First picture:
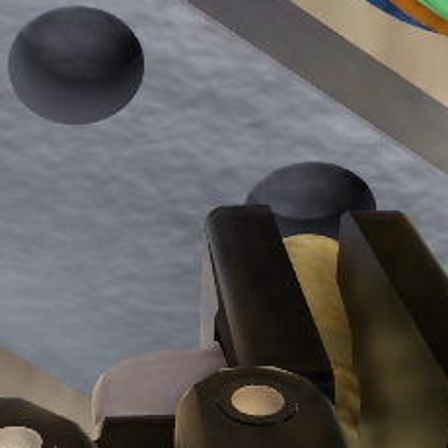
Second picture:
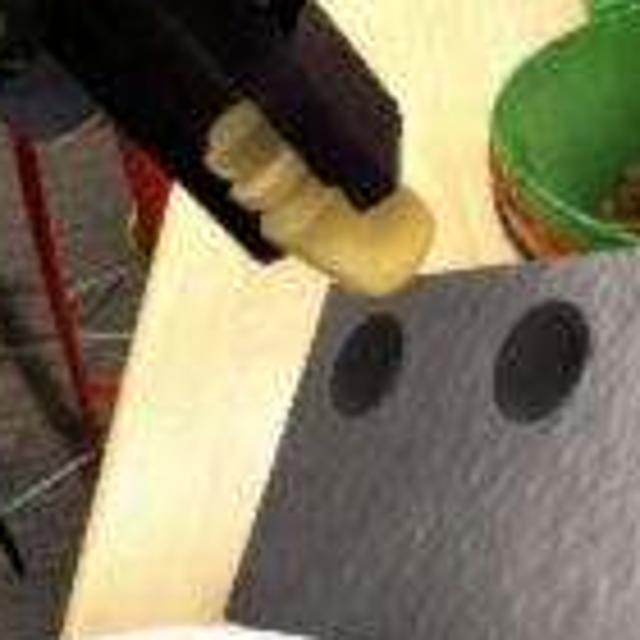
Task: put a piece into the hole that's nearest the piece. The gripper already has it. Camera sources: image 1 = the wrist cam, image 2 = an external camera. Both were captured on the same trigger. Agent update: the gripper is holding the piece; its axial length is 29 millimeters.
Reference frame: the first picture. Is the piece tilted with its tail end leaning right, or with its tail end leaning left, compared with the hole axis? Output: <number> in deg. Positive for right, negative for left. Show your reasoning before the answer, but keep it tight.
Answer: Leading end at (299, 278)
10 mm back along its center line: (304, 338)
If it were straight, that would be at (299, 340)
The difference has a component of 5.3 px right
At about 9.71 px/mm, that's 5.3 / 9.71 = 0.5 mm
Its tail end leans asin(0.5 / 10) = 3° that way, so its leading end points left
Answer: +3

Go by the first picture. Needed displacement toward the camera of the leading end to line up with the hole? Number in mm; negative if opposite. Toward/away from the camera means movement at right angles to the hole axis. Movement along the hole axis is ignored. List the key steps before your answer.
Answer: The first picture: leading end at (299, 278), hole at (309, 217)
The second picture: leading end at (400, 252), hole at (539, 360)
Let g be the gap along the axis, d the offset away from the first picture's camera, and s the offset to the right in the first picture
s ≈ -1.1 mm
In the first picture it looks 6.6 mm out along the axis: 0.61 g + 0.8 d = 6.6
In the second picture it looks 21.5 mm out along the axis: 0.72 g - 0.6 d - 0.33 s = 21.5
Solving: g = 22.2 mm, d = -8.6 mm
Answer: -8.6

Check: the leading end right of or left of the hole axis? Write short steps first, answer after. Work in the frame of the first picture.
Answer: Leading end at (299, 278), hole at (309, 217)
Gap along the axis ≈ 22.1 mm
Pushed straight in, it lands at (299, 160)
Its miss has a component of 9.2 px left
Scale that way ≈ 8.25 px/mm
Offset = 9.2 / 8.25 = 1.1 mm
Answer: left
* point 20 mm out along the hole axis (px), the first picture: (309, 325)
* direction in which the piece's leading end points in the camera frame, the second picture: [0.72, 0.52, 0.47]
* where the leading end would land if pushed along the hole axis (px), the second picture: (515, 320)
